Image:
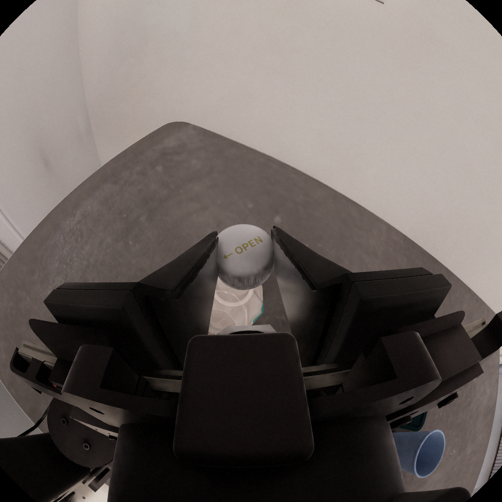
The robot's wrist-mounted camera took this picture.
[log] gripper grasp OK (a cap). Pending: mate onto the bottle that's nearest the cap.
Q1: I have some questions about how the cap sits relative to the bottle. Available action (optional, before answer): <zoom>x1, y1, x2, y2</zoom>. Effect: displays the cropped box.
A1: <zoom>180, 220, 290, 330</zoom>
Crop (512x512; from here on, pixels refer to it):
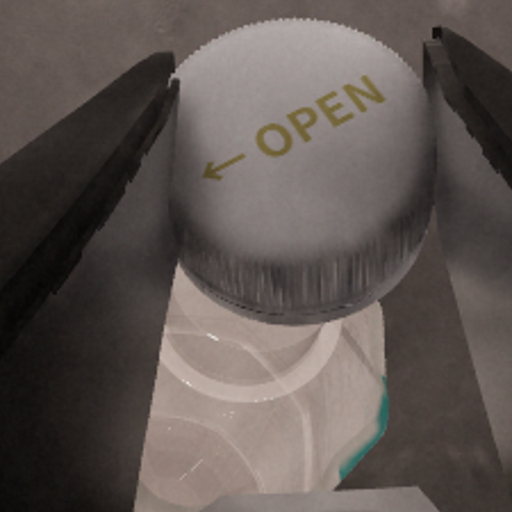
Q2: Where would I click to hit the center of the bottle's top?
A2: (255,268)
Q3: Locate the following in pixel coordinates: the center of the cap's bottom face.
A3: (296,203)
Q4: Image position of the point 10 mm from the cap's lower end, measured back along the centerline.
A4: (292,155)
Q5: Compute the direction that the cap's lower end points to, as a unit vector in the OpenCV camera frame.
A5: [0.02, 0.54, 0.84]
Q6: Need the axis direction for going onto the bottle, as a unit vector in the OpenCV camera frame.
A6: [-0.20, 0.50, 0.84]
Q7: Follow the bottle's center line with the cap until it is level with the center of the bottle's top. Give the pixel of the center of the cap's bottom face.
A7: (257,305)
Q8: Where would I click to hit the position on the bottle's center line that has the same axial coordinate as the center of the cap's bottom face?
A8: (294,159)
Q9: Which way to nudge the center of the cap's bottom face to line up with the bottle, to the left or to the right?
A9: left
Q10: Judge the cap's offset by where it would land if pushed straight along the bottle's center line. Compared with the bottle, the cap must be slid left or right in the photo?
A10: Left
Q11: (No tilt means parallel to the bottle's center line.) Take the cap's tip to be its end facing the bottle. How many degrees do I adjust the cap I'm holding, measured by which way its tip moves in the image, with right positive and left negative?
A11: -13°
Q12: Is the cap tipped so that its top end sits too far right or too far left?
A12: left
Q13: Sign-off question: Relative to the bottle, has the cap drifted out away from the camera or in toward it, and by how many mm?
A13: In toward the camera, 5.2 mm
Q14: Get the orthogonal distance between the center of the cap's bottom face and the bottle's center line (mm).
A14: 5.6
